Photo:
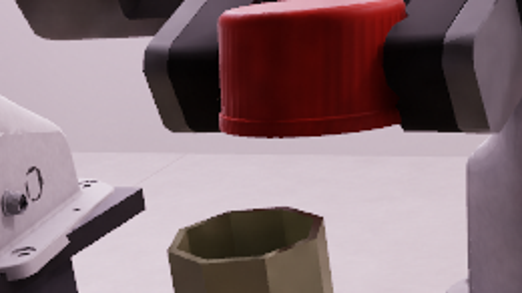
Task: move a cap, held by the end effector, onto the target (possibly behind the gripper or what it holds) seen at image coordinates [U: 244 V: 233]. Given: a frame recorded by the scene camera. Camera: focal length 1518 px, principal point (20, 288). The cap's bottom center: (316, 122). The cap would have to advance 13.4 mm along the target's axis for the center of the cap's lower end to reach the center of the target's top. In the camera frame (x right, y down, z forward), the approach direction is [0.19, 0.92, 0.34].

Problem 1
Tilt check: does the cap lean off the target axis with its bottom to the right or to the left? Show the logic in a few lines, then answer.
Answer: Bottom at (316, 122)
10 mm back along its center line: (313, 60)
If it were straight, that would be at (308, 62)
The difference has a component of 4.9 px to the right
At about 6.43 px/mm, that's 4.9 / 6.43 = 0.8 mm
Its back end leans asin(0.8 / 10) = 5° that way, so its bottom points to the left
Answer: Left
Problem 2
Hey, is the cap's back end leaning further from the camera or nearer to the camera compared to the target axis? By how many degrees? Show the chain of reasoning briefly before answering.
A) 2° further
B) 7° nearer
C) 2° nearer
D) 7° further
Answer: If it were straight, the cap would be seen about 75° from end-on
It's seen about 82° from end-on
Its back end leans 82 - 75 = 7° further from the camera, so its bottom points nearer to the camera
Answer: D
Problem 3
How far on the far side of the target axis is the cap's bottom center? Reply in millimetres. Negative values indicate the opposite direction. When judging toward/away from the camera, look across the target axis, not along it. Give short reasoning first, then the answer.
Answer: Bottom at (316, 122), target at (244, 233)
Gap along the axis ≈ 13.4 mm
Pushed straight on, it lands at (327, 201)
Its miss has a component of 20.2 px further from the camera
Scale that way ≈ 1.99 px/mm
Offset = 20.2 / 1.99 = 10.2 mm
Answer: 10.2
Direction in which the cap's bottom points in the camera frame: [0.10, 0.97, 0.23]
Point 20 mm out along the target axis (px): (226, 112)
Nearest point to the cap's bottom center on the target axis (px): (232, 153)
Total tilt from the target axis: 9°
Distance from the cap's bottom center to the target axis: 17.1 mm
